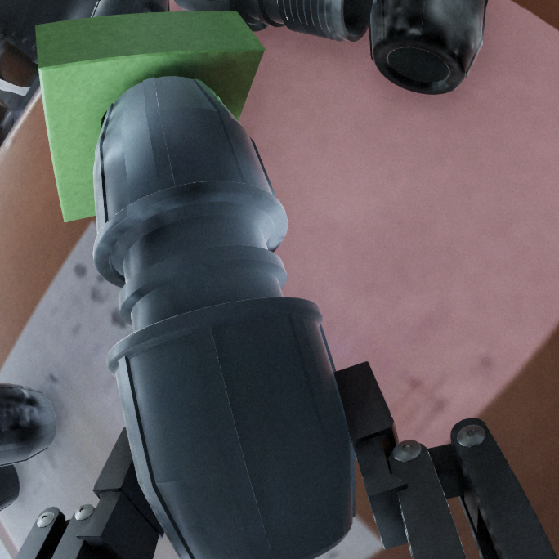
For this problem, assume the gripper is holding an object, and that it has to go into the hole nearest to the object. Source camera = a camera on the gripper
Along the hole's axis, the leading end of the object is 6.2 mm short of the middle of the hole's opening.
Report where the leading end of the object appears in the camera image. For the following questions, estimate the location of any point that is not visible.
(163, 119)

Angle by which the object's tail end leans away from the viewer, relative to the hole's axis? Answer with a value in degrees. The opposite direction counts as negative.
-4.9

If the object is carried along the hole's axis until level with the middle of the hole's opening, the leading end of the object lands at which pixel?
(158, 105)

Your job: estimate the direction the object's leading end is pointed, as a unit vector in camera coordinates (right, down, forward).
[-0.24, -0.87, 0.42]

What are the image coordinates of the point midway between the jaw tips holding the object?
(249, 441)

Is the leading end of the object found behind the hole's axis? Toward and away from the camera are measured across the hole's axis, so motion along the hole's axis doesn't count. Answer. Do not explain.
No

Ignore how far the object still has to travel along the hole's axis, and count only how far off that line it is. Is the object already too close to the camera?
Yes

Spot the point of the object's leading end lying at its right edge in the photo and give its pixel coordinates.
(219, 102)

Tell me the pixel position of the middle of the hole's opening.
(161, 126)

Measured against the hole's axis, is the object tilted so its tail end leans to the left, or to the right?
Left

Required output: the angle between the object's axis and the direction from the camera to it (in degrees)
43.2 deg

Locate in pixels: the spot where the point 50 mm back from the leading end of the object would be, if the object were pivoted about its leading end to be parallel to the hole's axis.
(222, 266)
